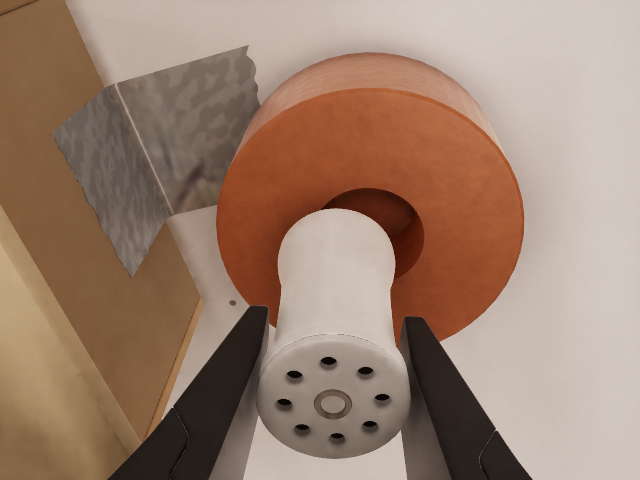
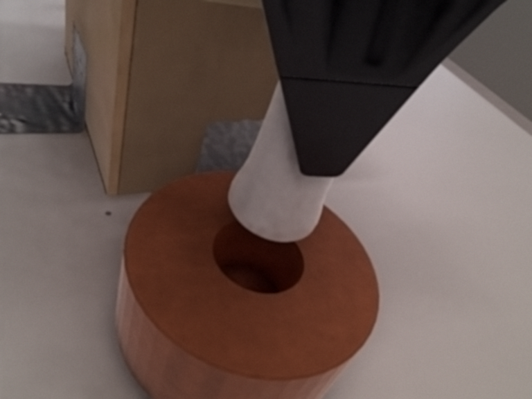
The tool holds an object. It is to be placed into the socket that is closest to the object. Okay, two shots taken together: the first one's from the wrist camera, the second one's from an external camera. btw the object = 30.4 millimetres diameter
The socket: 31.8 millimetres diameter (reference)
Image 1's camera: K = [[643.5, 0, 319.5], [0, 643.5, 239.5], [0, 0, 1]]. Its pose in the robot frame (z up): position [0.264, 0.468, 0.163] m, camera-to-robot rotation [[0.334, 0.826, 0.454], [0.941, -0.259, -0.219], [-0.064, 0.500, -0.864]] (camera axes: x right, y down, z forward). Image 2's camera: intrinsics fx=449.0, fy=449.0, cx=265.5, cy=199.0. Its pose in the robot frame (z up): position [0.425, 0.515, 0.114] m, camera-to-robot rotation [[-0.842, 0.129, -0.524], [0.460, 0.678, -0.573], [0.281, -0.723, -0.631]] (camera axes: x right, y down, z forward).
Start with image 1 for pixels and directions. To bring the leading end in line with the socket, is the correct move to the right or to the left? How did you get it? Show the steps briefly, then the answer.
Leading end at (336, 257), socket at (367, 238)
Gap along the axis ≈ 13.5 mm
Pushed straight in, it lands at (338, 232)
Its miss has a component of 29.3 px to the left
Scale that way ≈ 3.54 px/mm
Offset = 29.3 / 3.54 = 8.3 mm
Final answer: Right
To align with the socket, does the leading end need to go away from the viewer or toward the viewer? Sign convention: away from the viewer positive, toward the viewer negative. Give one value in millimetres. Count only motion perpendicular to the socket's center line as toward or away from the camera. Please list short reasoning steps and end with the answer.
Image 1: leading end at (336, 257), socket at (367, 238)
Image 2: leading end at (271, 208), socket at (259, 254)
Let g be the gap along the axis, d the offset away from image 1's camera, and s the offset to the right in image 1
s ≈ -8.3 mm
In image 1 it looks 5.0 mm out along the axis: 0.5 g + 0.87 d + 0.04 s = 5.0
In image 2 it looks 15.3 mm out along the axis: 0.7 g - 0.3 d - 0.65 s = 15.3
Solving: g = 13.5 mm, d = -1.6 mm
Final answer: 1.6
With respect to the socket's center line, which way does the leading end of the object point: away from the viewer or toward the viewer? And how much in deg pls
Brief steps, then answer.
Leading end at (336, 257)
50 mm back along its center line: (333, 384)
If it were straight, that would be at (325, 391)
The difference has a component of 6.3 px toward the viewer
At about 3.82 px/mm, that's 6.3 / 3.82 = 1.6 mm
Its rear end leans asin(1.6 / 50) = 2° that way, so its leading end points away from the viewer
Final answer: Away, 2 degrees
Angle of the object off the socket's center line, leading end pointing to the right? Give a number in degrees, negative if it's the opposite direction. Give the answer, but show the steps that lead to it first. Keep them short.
Leading end at (336, 257)
50 mm back along its center line: (333, 384)
If it were straight, that would be at (325, 391)
The difference has a component of 7.4 px to the right
At about 5.09 px/mm, that's 7.4 / 5.09 = 1.5 mm
Its rear end leans asin(1.5 / 50) = 2° that way, so its leading end points to the left
Final answer: -2
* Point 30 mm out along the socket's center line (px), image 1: (367, 300)
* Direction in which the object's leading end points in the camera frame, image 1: [0.03, -0.47, 0.88]
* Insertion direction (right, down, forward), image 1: [0.06, -0.50, 0.86]
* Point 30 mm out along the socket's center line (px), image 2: (287, 187)
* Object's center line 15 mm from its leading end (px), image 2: (287, 175)
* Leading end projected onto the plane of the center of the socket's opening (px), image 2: (260, 236)
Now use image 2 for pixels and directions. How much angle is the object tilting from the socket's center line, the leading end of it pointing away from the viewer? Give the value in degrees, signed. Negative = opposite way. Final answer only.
1
